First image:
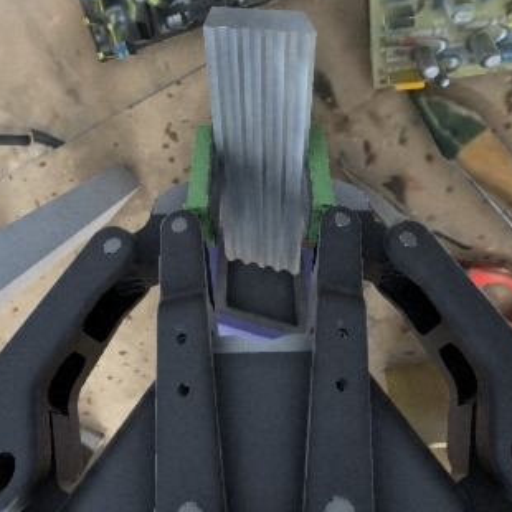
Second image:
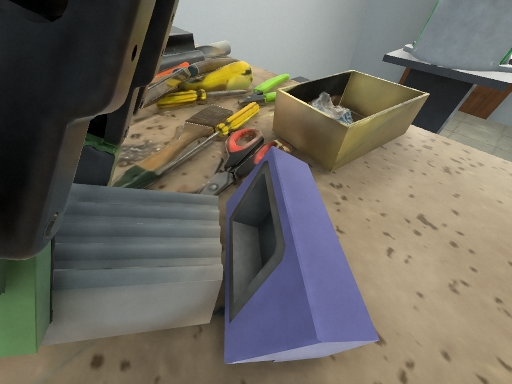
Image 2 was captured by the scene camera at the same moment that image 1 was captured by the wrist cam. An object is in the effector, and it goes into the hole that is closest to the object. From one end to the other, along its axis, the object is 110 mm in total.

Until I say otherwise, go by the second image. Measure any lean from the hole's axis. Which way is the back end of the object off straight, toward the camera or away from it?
Away from the camera, by 10°.
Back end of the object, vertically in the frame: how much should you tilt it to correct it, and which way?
12°, up
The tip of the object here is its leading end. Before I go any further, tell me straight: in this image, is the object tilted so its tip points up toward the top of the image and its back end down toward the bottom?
Yes
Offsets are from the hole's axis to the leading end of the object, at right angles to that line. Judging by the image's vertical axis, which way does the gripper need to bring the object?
Up
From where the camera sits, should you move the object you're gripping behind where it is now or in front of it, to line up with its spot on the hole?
In front
